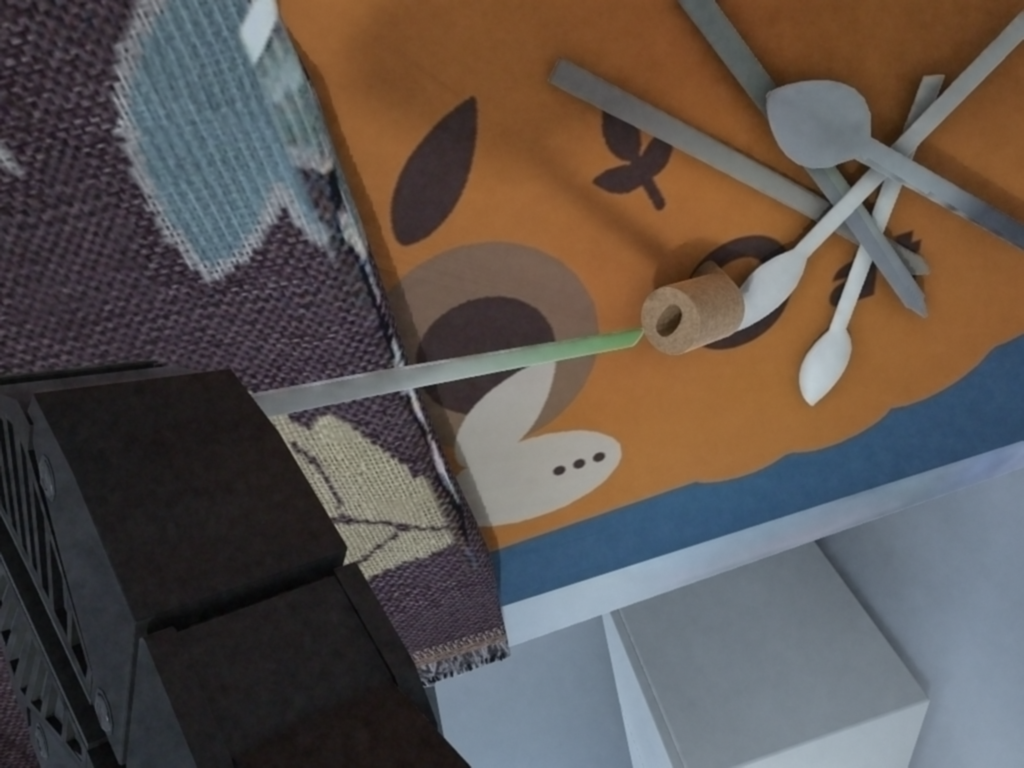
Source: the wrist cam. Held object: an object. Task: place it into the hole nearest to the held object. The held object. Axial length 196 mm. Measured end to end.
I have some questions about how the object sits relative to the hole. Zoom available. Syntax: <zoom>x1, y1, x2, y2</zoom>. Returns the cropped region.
<zoom>570, 230, 750, 410</zoom>
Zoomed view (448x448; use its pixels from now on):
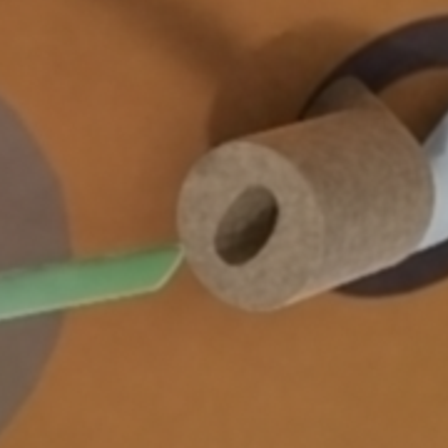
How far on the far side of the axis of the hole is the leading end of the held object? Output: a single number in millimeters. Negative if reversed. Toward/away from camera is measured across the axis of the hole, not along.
-1.6
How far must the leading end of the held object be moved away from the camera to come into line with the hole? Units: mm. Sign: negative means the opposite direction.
1.6
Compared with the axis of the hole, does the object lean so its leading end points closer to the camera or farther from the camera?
Farther
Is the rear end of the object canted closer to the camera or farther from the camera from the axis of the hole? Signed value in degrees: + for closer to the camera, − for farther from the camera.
6
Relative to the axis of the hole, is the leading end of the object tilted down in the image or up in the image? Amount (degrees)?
Down, 4°
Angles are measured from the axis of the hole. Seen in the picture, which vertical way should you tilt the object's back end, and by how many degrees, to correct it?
Down, 4°
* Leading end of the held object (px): [167, 267]
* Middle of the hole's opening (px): [246, 226]
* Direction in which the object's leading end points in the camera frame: [0.67, -0.15, 0.73]
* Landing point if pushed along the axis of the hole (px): [259, 237]
